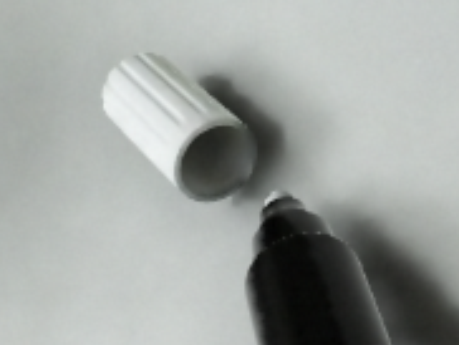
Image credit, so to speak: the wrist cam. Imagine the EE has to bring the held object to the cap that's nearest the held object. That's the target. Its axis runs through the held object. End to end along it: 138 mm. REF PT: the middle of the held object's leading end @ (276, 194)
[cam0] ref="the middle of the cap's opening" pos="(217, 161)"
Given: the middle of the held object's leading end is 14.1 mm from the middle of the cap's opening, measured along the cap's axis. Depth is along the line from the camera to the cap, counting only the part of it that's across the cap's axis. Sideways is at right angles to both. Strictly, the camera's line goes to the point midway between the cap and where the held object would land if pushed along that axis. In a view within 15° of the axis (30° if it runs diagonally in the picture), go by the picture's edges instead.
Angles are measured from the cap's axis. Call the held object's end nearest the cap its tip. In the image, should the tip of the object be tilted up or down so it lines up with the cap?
down

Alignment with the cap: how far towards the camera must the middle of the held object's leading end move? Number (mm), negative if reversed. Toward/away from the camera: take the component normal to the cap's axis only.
0.7

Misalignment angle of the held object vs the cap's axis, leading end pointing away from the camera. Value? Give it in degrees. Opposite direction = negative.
10

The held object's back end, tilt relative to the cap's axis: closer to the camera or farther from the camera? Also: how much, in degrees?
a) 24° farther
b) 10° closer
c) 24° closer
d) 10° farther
b
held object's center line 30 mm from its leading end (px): (316, 322)
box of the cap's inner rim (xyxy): [180, 125, 252, 197]
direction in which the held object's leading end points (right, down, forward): [-0.26, -0.48, 0.84]
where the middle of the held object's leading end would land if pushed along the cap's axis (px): (230, 152)
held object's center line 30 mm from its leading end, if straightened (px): (391, 299)
